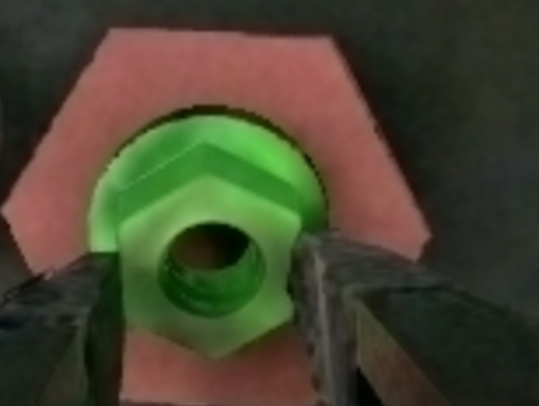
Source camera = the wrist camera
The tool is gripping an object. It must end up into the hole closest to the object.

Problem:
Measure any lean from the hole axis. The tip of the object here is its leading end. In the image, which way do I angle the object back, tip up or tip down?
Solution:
Tip down

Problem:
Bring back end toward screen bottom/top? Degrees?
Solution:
Toward screen top, 15°

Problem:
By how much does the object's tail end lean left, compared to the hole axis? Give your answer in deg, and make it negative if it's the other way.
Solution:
-9

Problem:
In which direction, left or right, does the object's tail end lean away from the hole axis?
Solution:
right

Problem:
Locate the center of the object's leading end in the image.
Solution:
(208,229)

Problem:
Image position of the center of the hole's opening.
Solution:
(210,224)

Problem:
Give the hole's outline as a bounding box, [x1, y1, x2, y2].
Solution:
[94, 105, 330, 340]

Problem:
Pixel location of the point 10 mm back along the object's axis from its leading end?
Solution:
(210,259)

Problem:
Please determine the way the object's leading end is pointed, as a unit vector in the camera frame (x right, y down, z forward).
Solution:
[-0.04, -0.33, 0.94]

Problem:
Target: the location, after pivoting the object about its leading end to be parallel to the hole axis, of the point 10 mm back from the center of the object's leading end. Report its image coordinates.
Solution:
(198,240)

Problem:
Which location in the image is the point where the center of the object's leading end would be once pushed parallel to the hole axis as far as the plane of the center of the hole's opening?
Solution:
(213,223)
